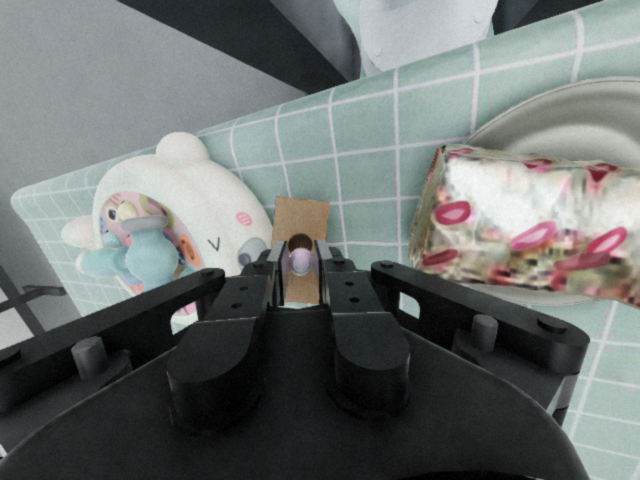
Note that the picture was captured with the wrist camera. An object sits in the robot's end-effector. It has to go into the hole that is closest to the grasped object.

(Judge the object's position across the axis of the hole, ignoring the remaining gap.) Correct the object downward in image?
No
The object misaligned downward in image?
Yes
